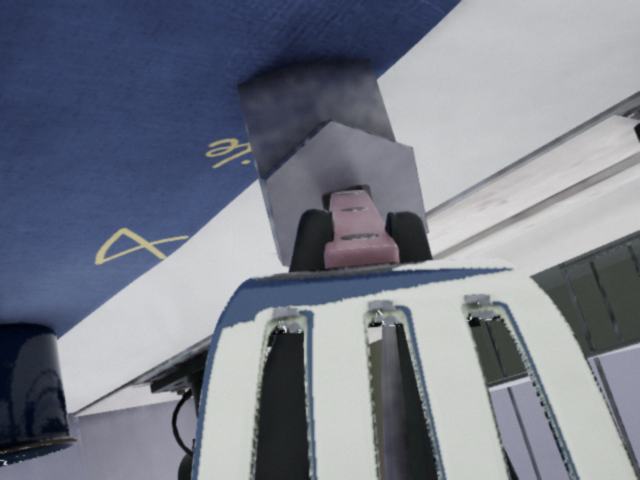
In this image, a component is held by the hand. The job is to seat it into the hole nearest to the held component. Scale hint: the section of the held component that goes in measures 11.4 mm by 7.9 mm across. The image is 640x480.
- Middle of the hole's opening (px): (348, 206)
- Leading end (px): (349, 202)
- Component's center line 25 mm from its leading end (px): (350, 210)
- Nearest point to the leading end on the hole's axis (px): (348, 206)
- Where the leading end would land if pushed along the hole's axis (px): (349, 202)
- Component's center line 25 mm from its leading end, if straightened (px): (365, 207)
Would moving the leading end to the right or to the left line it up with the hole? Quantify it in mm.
0.2 mm left
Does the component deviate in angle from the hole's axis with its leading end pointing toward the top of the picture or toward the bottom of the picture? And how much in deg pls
1.4° up
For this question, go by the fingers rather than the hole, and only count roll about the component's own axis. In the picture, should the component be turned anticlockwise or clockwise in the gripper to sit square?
clockwise
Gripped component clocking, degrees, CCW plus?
+5.0°
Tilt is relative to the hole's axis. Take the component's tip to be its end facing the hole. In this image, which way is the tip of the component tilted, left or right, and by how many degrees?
Right, 9.9 degrees
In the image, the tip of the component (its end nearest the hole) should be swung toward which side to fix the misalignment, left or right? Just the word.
left
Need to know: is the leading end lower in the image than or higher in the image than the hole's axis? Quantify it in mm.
1.6 mm higher
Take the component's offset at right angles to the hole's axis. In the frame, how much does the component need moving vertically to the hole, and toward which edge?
1.6 mm, toward the bottom edge
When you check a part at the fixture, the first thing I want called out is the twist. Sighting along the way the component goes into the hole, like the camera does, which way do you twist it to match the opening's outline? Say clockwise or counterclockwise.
counterclockwise
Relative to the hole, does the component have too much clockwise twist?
Yes.
